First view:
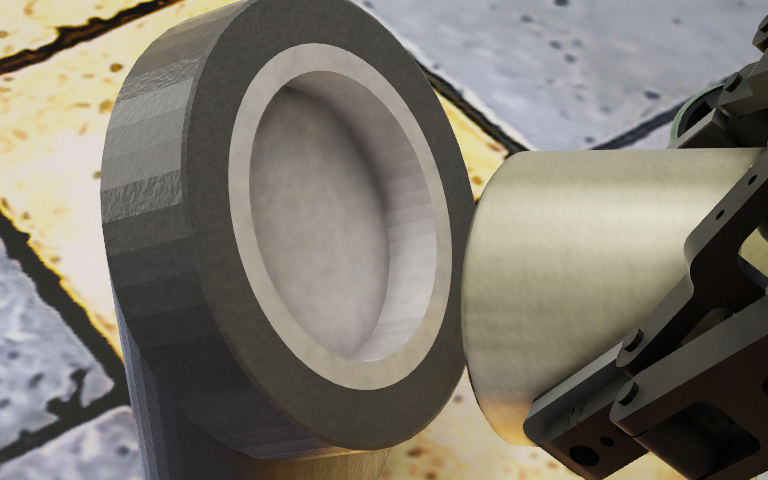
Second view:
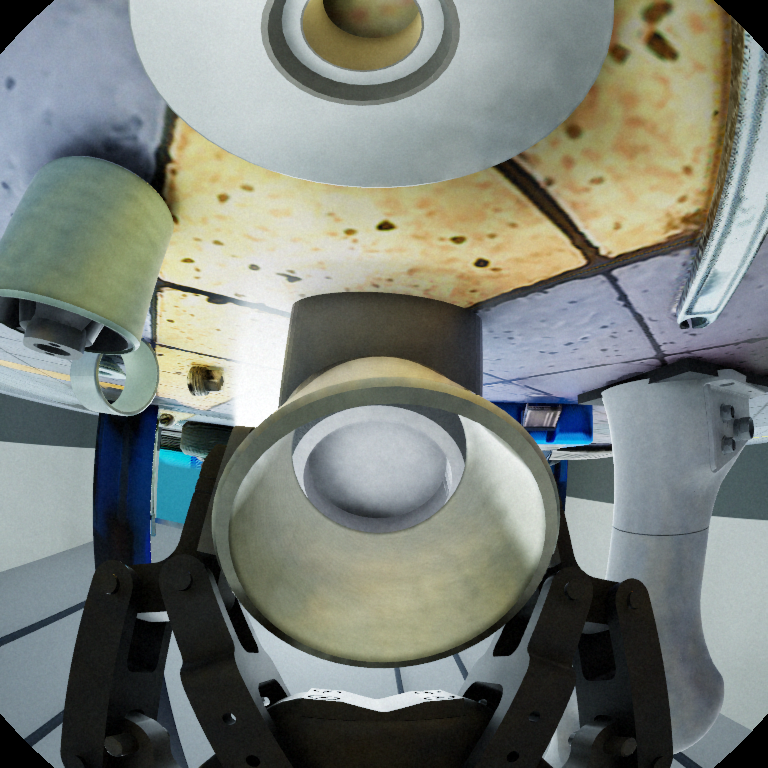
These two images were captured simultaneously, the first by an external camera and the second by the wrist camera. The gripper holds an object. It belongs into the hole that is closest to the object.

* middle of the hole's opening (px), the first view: (349, 214)
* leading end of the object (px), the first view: (522, 297)
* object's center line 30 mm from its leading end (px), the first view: (643, 301)
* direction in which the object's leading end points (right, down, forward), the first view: [-0.88, -0.01, 0.48]
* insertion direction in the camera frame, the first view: [-0.79, 0.18, 0.59]
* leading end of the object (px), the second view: (379, 457)
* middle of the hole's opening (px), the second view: (377, 485)
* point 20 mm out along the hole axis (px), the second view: (377, 514)
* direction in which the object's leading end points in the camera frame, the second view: [-0.04, -0.13, 0.99]
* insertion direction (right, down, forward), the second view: [-0.01, -0.36, 0.93]
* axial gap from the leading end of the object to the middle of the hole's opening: 28.7 mm
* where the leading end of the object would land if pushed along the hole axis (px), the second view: (380, 419)
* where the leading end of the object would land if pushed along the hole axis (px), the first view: (424, 316)

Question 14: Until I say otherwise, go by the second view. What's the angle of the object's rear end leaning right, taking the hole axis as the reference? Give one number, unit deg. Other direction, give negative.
2

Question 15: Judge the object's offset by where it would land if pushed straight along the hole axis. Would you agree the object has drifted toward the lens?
Yes

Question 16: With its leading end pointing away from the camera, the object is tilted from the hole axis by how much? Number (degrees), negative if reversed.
14

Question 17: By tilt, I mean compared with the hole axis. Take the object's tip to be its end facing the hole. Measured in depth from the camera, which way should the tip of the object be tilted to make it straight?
Toward the camera

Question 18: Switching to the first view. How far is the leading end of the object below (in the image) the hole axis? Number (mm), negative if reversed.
27.7

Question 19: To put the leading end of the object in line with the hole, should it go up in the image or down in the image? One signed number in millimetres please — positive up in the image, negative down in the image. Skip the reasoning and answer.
27.7
